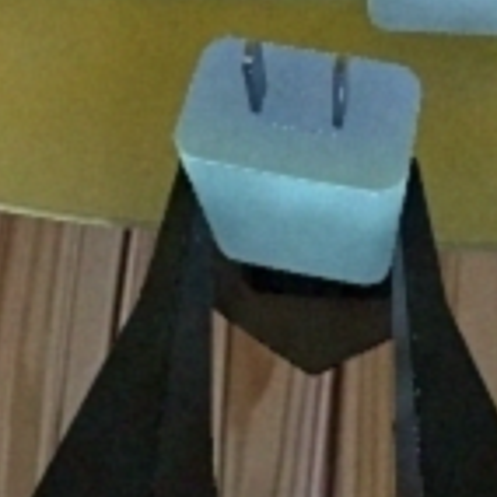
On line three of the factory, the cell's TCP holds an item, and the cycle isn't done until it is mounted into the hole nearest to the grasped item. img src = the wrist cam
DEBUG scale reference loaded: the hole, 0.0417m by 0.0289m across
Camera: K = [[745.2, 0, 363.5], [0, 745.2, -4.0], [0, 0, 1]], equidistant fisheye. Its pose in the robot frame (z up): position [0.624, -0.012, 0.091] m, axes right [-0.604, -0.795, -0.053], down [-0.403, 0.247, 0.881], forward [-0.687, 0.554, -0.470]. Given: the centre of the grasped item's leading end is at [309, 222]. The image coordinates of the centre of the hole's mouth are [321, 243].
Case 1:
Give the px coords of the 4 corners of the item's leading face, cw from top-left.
[240, 158], [403, 187], [386, 289], [213, 255]
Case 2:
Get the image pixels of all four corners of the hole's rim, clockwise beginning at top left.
[248, 186], [401, 195], [397, 301], [238, 290]
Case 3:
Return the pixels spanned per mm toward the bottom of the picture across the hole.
3.7
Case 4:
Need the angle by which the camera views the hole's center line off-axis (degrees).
9
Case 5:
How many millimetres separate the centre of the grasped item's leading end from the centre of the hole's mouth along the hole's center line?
Can't tell exactly when looking along the axis: probably 33 to 54 mm. A side view would help.
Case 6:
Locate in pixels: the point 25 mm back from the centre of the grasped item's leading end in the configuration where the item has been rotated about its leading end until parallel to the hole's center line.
[300, 196]
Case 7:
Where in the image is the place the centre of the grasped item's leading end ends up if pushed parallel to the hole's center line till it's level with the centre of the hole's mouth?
[320, 253]
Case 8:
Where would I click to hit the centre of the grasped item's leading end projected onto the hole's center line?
[310, 210]
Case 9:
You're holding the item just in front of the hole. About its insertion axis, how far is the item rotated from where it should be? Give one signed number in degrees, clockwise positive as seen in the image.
+7°
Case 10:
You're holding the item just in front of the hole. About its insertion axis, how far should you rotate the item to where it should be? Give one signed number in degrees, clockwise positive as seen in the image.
-7°
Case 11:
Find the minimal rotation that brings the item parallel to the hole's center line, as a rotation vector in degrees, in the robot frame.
[-6, -8, 1]
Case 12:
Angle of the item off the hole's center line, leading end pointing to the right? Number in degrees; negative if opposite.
-1
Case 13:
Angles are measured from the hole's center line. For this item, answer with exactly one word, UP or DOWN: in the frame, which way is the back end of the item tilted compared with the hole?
UP
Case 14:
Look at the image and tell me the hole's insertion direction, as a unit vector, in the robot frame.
[-0.79, 0.61, 0.00]
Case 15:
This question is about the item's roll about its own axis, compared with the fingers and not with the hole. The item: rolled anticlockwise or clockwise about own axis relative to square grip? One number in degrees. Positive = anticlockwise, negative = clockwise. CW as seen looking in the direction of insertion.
-10
